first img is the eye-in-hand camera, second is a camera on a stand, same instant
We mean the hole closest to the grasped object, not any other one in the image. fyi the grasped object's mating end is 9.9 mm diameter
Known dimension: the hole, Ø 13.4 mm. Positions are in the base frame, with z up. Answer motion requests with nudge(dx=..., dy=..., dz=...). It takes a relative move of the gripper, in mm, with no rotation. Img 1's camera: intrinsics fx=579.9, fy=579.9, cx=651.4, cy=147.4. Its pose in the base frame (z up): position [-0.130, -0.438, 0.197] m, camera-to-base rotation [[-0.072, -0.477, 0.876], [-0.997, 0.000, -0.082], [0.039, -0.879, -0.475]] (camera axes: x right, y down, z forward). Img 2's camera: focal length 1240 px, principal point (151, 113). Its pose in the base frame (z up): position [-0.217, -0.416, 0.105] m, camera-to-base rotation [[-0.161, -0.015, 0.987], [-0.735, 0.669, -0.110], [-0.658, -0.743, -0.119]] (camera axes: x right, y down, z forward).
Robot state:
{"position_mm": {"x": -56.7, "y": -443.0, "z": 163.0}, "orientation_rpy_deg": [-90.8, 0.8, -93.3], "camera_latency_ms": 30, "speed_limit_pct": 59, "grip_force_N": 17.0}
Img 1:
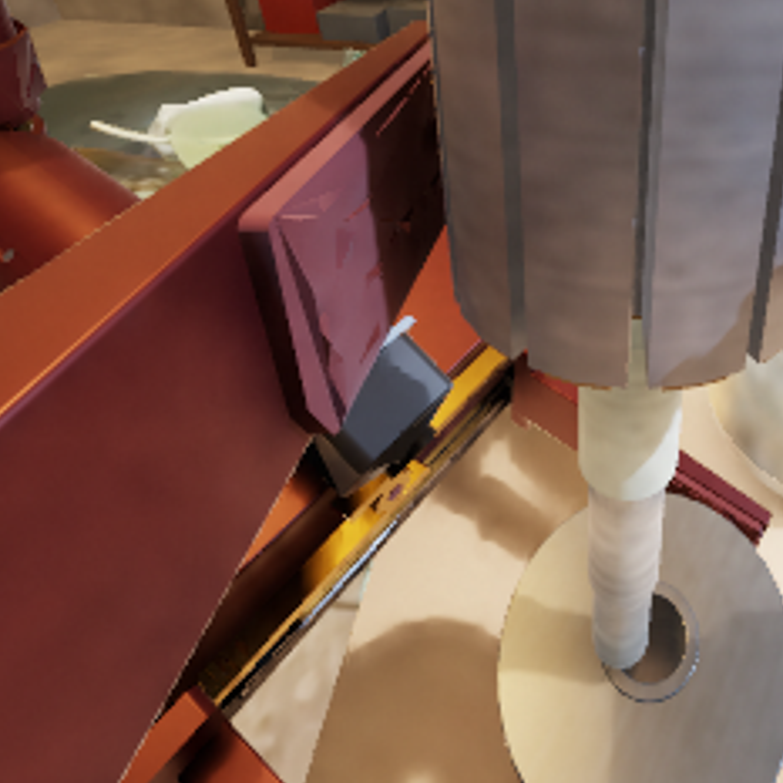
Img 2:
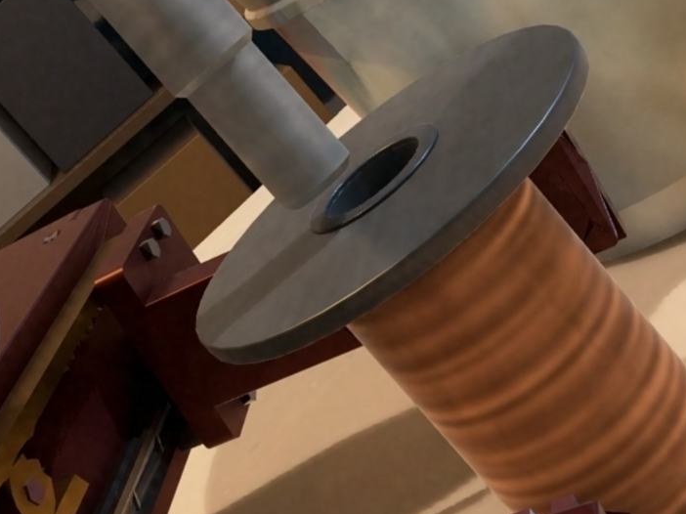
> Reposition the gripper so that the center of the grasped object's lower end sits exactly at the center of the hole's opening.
nudge(dx=1.6, dy=-5.5, dz=-3.5)
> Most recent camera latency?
30 ms
